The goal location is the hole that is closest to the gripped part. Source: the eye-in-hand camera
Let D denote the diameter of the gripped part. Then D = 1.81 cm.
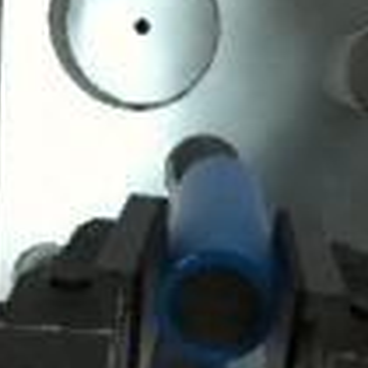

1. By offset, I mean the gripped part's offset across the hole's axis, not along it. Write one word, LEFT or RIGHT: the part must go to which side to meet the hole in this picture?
LEFT
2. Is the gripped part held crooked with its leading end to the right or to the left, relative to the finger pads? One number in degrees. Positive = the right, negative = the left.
-0.3
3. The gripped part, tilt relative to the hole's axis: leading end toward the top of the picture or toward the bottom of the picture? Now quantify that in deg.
Up, 5.8 degrees
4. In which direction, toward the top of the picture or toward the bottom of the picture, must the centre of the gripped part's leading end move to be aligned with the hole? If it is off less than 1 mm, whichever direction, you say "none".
Up
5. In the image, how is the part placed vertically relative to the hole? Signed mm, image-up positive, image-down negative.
-2.0 mm
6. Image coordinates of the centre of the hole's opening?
(204,174)
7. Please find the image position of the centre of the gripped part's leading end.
(220,195)
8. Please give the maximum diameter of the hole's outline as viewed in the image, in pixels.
78 px
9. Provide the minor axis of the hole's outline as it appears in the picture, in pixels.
76 px
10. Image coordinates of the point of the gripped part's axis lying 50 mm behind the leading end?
(217,275)
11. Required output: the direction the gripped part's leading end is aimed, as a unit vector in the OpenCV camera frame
[-0.01, -0.36, 0.93]
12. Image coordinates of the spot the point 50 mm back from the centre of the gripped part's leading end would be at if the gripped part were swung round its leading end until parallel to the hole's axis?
(214,245)
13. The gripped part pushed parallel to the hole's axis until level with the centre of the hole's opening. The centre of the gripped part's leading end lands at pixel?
(221,183)
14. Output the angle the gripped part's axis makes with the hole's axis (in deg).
5.8 degrees
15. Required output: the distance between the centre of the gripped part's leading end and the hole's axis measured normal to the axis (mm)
4.7 mm
